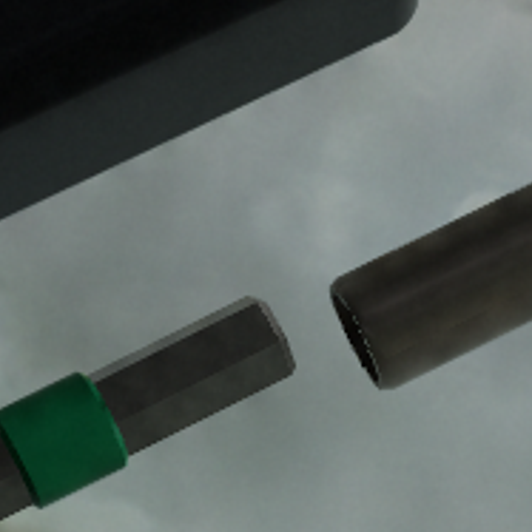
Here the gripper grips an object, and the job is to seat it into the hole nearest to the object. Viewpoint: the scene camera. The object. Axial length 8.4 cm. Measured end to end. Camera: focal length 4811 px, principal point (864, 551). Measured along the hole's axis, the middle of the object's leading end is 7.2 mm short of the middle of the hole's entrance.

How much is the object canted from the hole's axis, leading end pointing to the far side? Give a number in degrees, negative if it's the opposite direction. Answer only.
1

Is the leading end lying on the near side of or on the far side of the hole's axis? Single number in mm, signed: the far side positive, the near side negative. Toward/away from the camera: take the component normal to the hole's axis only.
-4

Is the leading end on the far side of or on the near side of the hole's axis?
near side

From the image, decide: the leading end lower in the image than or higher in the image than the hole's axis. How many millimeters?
higher, 4 mm

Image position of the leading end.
(276, 331)

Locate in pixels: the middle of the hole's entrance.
(355, 338)

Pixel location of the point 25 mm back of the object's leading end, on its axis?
(45, 447)

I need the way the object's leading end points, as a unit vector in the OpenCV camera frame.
[0.86, -0.45, 0.23]

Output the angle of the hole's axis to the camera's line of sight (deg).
82°

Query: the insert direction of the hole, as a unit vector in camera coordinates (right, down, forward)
[0.87, -0.45, 0.20]

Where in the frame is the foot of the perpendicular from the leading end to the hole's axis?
(290, 370)

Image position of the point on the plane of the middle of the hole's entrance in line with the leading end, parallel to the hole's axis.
(342, 299)
